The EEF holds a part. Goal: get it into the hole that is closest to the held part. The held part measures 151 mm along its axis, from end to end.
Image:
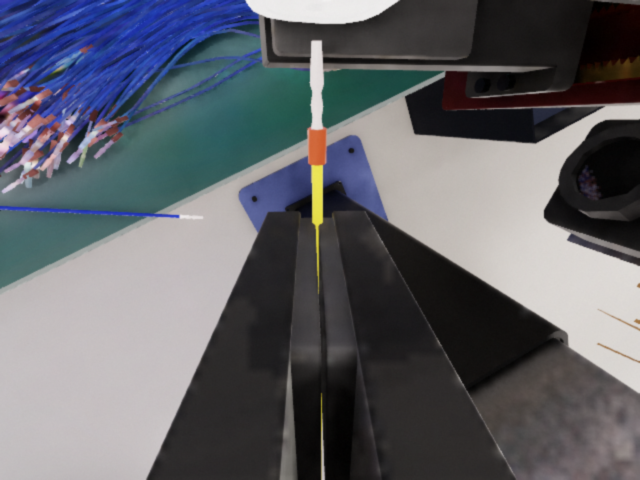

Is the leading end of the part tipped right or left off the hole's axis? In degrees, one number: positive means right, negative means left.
0.5
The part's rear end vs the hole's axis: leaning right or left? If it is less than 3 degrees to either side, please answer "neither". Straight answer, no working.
neither
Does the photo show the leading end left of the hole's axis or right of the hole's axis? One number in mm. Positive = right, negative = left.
0
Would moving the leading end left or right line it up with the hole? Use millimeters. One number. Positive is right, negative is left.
0
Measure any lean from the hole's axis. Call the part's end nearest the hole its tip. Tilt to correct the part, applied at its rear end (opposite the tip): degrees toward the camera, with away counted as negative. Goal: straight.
10.0°
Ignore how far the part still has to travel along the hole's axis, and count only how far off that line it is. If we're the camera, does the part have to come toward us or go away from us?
toward us
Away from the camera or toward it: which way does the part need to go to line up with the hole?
toward
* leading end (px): (316, 40)
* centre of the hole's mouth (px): (316, 10)
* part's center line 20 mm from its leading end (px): (317, 176)
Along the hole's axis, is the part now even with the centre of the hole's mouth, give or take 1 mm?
no
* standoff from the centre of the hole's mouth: 3 mm
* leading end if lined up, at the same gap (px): (316, 39)
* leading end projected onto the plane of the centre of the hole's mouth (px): (316, 11)
